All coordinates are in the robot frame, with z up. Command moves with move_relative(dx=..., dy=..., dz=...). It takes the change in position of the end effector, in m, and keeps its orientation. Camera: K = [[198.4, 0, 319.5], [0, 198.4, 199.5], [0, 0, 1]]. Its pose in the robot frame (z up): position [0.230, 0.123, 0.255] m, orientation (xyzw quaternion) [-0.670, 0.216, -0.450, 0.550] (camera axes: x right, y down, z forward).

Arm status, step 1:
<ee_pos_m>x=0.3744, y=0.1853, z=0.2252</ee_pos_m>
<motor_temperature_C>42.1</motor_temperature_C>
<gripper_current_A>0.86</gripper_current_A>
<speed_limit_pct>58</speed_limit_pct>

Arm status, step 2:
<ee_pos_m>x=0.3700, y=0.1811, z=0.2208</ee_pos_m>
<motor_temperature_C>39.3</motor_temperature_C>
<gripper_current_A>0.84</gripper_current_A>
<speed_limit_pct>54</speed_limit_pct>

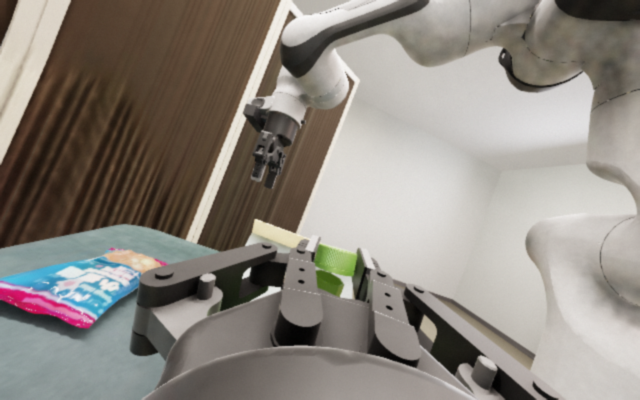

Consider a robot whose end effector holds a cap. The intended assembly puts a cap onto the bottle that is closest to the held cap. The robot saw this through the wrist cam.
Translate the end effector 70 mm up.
move_relative(dx=0.0000, dy=0.0000, dz=0.0700)

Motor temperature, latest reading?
39.3 C
